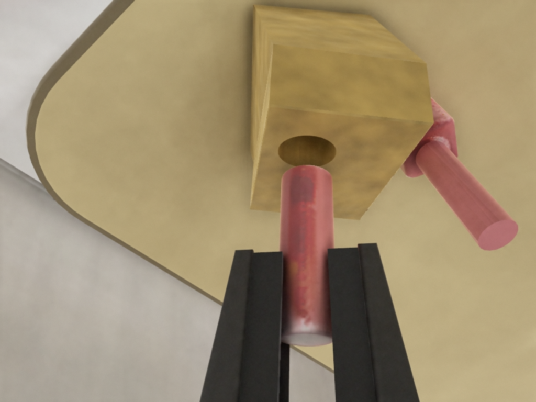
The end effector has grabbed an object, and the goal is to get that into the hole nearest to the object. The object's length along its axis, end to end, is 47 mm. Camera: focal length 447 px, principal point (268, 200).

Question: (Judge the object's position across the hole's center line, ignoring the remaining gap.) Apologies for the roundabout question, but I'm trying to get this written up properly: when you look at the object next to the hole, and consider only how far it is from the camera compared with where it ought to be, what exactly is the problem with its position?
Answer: It's too far from the camera
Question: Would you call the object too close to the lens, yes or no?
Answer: No
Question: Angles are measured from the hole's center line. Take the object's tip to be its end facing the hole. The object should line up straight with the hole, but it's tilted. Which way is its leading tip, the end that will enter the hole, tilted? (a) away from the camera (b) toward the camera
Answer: a
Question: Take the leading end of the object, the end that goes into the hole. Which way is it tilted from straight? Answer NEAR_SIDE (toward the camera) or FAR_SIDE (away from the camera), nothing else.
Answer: FAR_SIDE
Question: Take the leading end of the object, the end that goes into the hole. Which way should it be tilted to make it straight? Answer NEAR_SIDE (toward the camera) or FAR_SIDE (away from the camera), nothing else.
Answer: NEAR_SIDE
